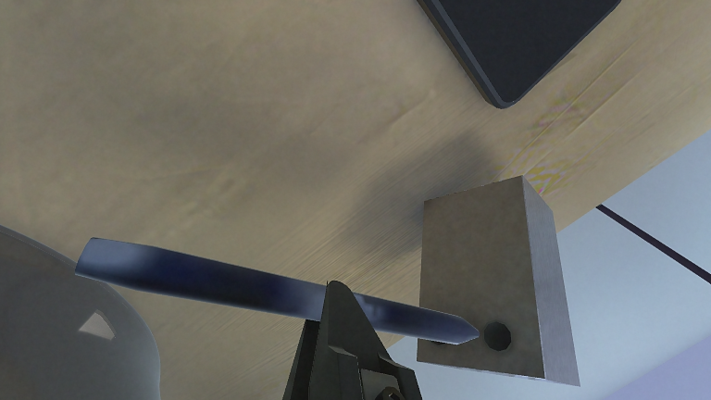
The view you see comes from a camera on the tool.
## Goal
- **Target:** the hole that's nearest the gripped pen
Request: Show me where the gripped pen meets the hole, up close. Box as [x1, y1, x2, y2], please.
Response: [400, 260, 540, 400]
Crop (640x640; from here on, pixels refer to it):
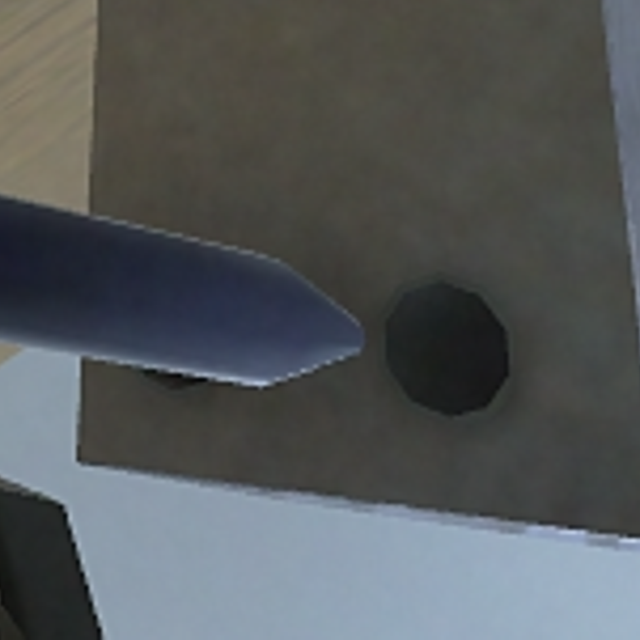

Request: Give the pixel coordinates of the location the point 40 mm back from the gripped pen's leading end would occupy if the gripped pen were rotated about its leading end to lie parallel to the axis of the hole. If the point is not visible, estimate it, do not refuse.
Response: (109, 255)

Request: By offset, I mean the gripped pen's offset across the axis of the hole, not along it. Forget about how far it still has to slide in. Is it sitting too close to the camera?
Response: No

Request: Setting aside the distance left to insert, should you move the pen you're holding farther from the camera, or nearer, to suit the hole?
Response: Nearer

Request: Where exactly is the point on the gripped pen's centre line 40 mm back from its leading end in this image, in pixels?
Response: (27, 271)

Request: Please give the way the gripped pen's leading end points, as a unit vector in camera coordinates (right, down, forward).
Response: [0.83, 0.32, 0.45]

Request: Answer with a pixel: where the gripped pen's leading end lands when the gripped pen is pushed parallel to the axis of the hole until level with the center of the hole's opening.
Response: (427, 362)

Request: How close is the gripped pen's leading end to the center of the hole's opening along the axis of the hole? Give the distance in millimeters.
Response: 16.7 mm

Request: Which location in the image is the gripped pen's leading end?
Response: (350, 336)

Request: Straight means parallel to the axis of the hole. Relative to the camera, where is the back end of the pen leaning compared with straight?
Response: Away from the camera

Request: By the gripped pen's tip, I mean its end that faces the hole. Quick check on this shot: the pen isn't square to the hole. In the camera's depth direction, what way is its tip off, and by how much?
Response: Toward the camera, 11°

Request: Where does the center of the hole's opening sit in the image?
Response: (445, 347)

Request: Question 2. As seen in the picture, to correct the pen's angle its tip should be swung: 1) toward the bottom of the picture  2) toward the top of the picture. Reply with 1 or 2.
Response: 1

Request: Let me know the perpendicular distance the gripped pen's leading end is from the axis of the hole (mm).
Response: 2.3 mm
